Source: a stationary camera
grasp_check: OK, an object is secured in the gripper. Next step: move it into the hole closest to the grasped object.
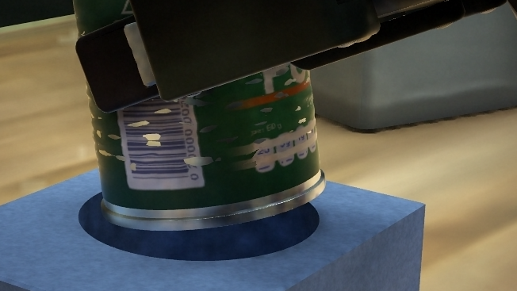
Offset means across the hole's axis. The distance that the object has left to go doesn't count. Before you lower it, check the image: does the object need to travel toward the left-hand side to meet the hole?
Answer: Yes

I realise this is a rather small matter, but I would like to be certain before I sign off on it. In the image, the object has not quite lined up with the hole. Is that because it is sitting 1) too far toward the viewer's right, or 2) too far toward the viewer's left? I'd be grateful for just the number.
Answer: 1

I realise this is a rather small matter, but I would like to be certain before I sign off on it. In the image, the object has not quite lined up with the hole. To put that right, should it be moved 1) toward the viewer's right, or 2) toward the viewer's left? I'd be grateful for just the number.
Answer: 2

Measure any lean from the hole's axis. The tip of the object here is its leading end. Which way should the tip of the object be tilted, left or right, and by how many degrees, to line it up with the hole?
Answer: Left, 8.4 degrees

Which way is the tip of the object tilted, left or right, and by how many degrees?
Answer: Right, 8.4 degrees

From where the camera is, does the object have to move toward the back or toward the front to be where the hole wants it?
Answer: back

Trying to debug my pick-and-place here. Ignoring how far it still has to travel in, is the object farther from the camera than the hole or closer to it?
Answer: Closer

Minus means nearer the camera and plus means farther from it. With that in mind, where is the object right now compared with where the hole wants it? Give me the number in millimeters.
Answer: -2.3 mm

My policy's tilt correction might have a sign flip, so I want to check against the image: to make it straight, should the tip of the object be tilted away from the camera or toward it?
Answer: The tip should be tilted away from the camera.

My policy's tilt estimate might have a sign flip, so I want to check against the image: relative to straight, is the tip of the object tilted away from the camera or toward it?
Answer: The tip is tilted toward the camera.
